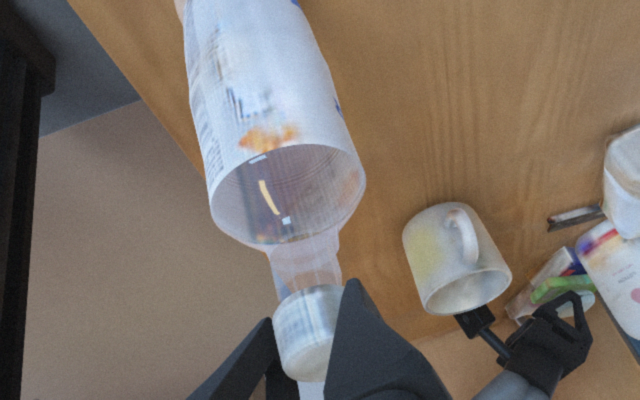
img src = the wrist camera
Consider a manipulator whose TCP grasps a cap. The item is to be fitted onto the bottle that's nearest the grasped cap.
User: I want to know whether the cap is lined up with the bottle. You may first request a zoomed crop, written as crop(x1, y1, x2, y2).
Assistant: crop(230, 260, 370, 400)
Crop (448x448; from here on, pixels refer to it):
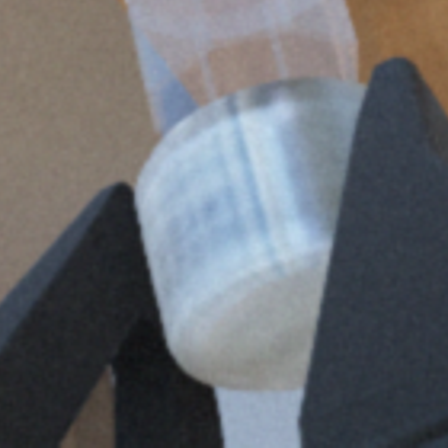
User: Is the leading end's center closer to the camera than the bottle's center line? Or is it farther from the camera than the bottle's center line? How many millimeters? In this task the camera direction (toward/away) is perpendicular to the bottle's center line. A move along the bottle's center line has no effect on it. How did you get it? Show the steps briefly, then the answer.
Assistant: Leading end at (273, 153), bottle at (254, 87)
Gap along the axis ≈ 8.7 mm
Pushed straight on, it lands at (254, 80)
Its miss has a component of 7.0 px closer to the camera
Scale that way ≈ 4.45 px/mm
Offset = 7.0 / 4.45 = 1.6 mm
So: Closer, 1.6 mm
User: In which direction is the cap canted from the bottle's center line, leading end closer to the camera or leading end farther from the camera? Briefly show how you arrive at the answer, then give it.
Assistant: Leading end at (273, 153)
10 mm back along its center line: (296, 238)
If it were straight, that would be at (297, 244)
The difference has a component of 4.7 px closer to the camera
At about 4.0 px/mm, that's 4.7 / 4.0 = 1.2 mm
Its tail end leans asin(1.2 / 10) = 7° that way, so its leading end points farther from the camera
So: Farther
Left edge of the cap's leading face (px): (144, 189)
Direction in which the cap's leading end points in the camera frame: [-0.23, -0.70, 0.67]
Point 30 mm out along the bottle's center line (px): (326, 359)
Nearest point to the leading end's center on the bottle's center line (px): (274, 160)
